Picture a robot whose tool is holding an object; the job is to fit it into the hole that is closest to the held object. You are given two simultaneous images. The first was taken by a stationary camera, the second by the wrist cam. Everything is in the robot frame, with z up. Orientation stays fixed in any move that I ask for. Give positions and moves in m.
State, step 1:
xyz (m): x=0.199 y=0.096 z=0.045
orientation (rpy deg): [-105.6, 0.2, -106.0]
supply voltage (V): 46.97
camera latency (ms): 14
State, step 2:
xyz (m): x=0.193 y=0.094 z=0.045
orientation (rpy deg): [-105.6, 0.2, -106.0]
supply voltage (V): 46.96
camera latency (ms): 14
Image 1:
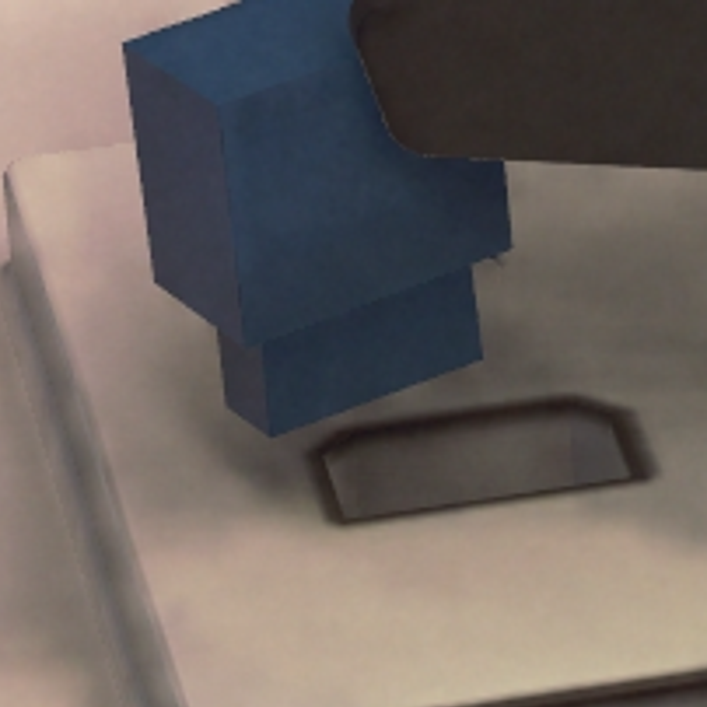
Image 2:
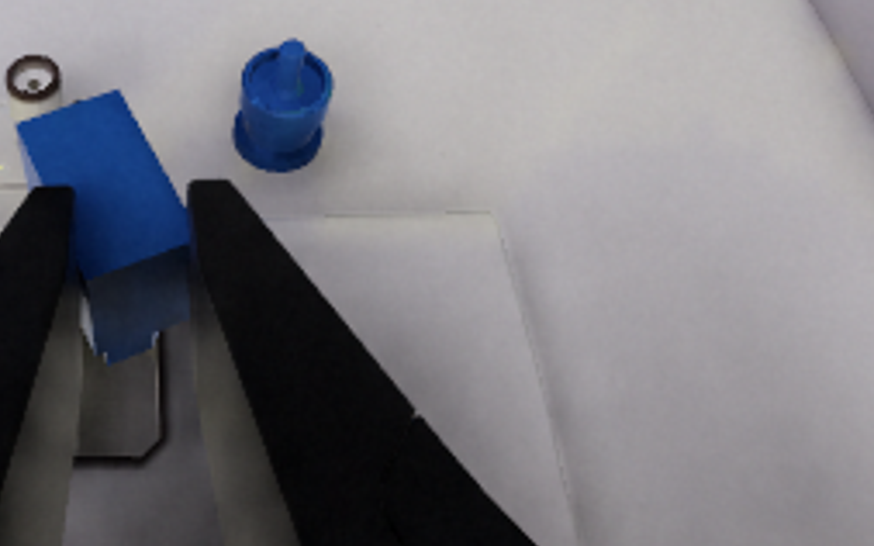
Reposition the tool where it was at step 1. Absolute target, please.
x=0.199 y=0.096 z=0.045
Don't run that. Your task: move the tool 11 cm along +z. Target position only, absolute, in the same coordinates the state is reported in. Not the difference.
x=0.193 y=0.094 z=0.155
